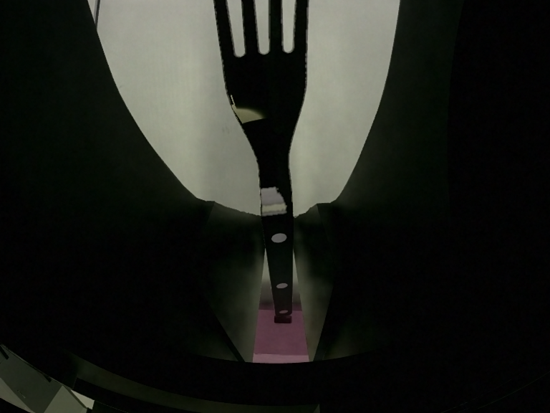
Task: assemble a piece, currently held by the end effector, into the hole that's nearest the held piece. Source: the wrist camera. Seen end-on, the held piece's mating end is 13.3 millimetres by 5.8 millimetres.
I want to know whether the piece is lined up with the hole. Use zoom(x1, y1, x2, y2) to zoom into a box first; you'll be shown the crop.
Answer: zoom(230, 250, 330, 350)
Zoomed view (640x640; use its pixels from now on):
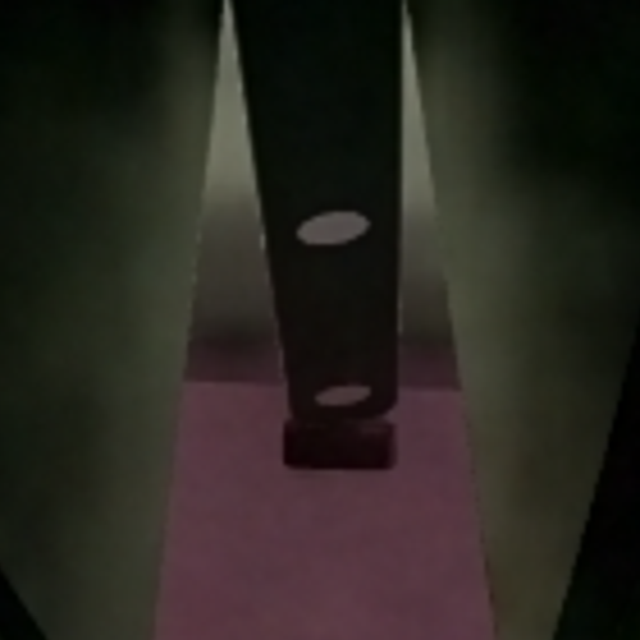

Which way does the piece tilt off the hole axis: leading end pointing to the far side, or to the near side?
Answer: far side

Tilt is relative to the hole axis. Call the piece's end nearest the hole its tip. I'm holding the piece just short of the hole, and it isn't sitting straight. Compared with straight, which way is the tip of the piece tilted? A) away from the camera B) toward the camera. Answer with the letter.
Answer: A

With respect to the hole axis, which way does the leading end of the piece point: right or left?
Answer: right

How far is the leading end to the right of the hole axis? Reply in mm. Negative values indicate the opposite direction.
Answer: -0.3

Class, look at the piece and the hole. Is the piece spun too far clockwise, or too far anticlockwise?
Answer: anticlockwise
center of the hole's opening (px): [339, 444]
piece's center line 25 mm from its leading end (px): [338, 333]
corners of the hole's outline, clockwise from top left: [283, 417], [396, 420], [396, 471], [281, 468]
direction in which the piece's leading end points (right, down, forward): [0.05, 0.69, 0.73]
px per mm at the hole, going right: 7.8
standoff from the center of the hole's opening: 12.3 mm
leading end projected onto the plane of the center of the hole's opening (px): [337, 444]
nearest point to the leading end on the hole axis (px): [344, 406]
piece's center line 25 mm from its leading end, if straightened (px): [354, 315]
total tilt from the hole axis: 6.6°
